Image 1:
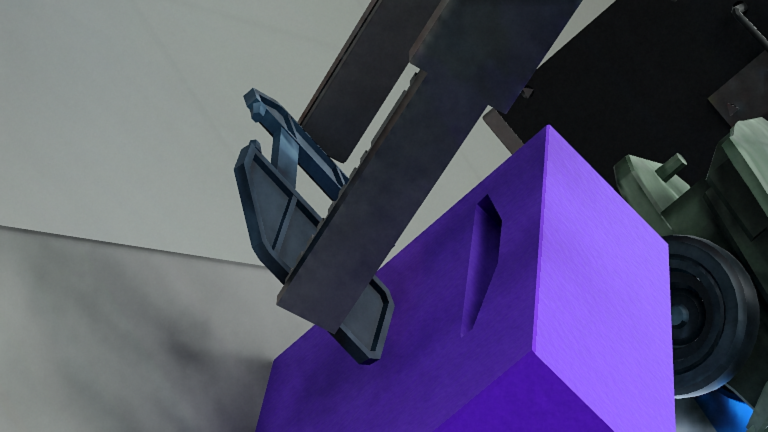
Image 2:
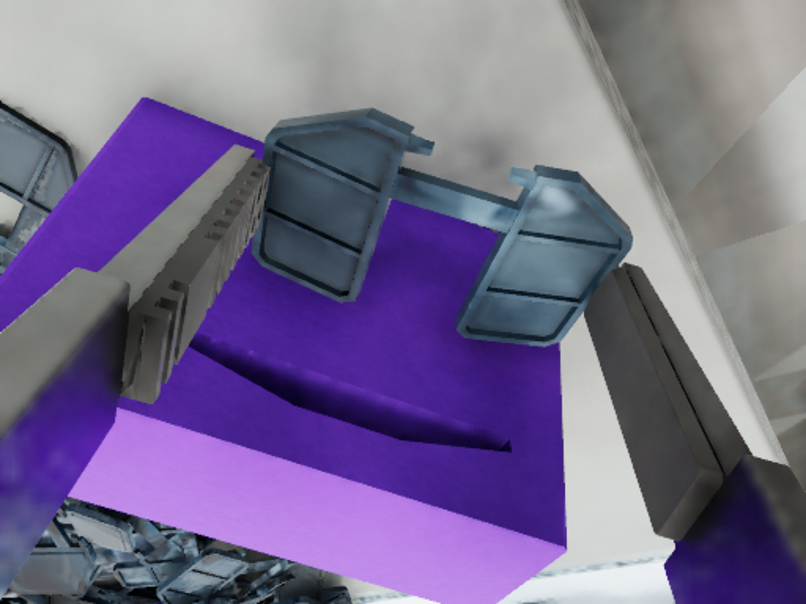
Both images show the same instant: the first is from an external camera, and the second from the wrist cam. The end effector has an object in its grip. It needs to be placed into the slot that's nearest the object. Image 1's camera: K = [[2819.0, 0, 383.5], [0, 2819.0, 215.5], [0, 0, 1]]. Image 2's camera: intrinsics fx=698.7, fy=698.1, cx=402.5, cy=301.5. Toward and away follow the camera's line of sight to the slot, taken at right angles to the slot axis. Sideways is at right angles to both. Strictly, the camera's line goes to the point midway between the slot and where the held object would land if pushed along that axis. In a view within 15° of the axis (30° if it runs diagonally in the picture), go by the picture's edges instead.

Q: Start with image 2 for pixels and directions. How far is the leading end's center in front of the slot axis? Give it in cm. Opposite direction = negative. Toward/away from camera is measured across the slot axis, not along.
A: -2.14
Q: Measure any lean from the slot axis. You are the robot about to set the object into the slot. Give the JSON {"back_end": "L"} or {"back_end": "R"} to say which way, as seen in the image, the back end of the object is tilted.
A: {"back_end": "L"}
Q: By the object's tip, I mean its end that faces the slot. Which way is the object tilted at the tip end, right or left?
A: Right
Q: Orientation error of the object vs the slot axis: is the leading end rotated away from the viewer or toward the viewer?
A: away
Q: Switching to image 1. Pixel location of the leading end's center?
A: [383, 283]
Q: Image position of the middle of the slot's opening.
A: [484, 254]
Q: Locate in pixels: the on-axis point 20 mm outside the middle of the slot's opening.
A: [413, 184]
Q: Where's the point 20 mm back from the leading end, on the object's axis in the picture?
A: [318, 214]
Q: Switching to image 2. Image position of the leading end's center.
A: [405, 309]
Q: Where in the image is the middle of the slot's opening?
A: [352, 404]
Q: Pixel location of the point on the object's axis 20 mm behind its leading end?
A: [433, 243]
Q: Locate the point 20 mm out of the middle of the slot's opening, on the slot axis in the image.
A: [388, 341]
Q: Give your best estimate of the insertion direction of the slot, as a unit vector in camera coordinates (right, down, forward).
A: [-0.35, 0.63, 0.69]
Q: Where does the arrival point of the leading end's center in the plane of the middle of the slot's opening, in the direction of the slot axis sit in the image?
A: [393, 331]
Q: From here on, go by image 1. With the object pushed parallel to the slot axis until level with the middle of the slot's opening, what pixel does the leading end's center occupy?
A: [409, 308]
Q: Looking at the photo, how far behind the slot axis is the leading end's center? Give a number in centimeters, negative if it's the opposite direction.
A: 1.16
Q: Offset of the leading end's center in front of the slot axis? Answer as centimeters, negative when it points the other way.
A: -1.16
